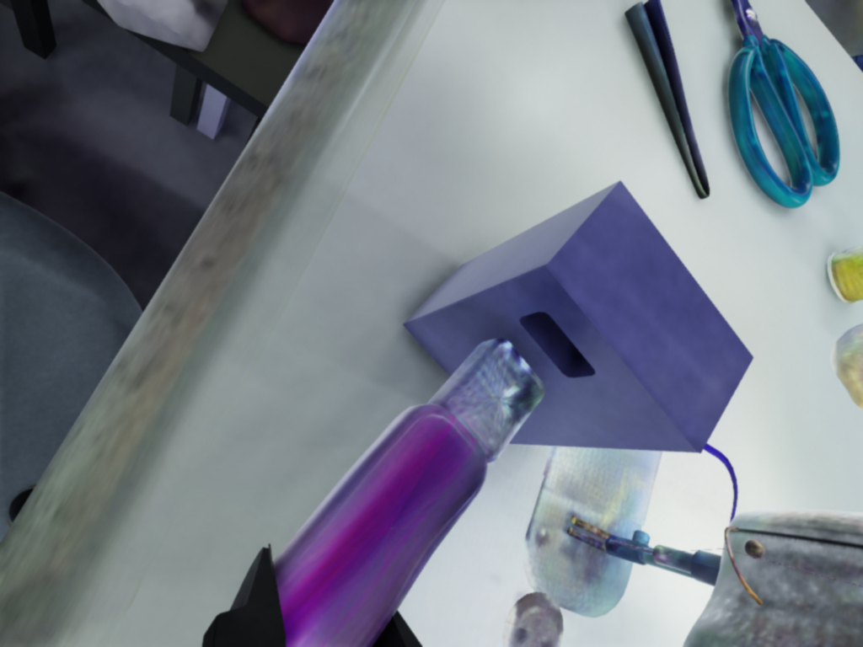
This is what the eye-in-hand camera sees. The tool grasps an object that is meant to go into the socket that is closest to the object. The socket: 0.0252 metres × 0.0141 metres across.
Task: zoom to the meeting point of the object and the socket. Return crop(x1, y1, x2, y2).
crop(340, 260, 700, 620)
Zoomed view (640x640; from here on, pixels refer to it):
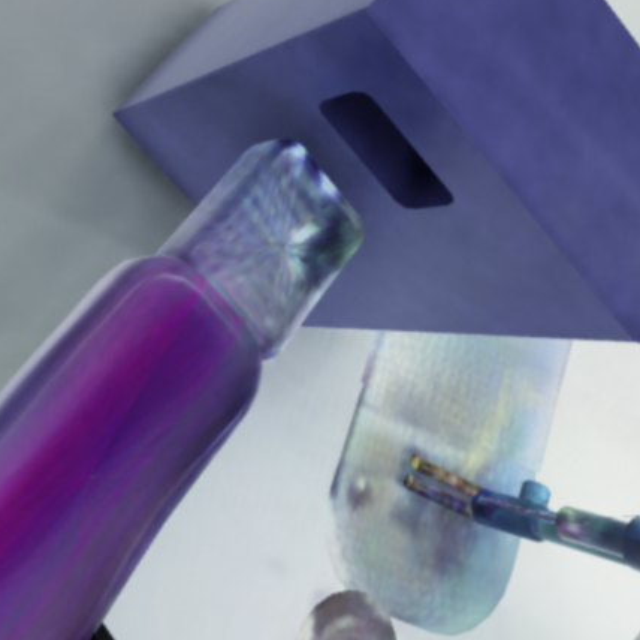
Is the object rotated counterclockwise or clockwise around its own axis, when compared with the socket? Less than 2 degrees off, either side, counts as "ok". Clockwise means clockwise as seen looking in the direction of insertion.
ok
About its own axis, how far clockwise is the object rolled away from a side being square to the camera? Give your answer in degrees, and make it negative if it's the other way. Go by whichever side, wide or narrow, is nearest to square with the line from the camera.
23.2
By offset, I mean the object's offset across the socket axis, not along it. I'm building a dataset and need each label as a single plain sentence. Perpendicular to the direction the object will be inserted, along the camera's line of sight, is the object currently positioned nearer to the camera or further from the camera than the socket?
It is positioned further from the camera.
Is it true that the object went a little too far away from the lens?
Yes
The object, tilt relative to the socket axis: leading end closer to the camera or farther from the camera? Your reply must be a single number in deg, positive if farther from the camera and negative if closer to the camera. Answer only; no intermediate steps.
4.0
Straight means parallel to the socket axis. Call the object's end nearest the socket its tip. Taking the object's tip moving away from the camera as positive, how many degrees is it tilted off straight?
4.0°
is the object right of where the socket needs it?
no
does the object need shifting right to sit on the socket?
yes
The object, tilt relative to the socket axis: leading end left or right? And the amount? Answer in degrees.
left, 0.7 degrees
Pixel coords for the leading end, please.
(313, 182)
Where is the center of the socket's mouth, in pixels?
(384, 152)
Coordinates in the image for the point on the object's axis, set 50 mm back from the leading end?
(135, 409)
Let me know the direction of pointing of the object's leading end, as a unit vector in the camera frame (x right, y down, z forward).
[0.60, -0.63, 0.49]
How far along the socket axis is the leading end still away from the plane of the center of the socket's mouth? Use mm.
7.8 mm
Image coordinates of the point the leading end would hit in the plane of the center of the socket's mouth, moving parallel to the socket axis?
(338, 151)
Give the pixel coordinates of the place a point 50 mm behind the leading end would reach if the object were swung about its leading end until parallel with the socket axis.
(128, 411)
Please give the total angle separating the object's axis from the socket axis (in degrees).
4.1 degrees
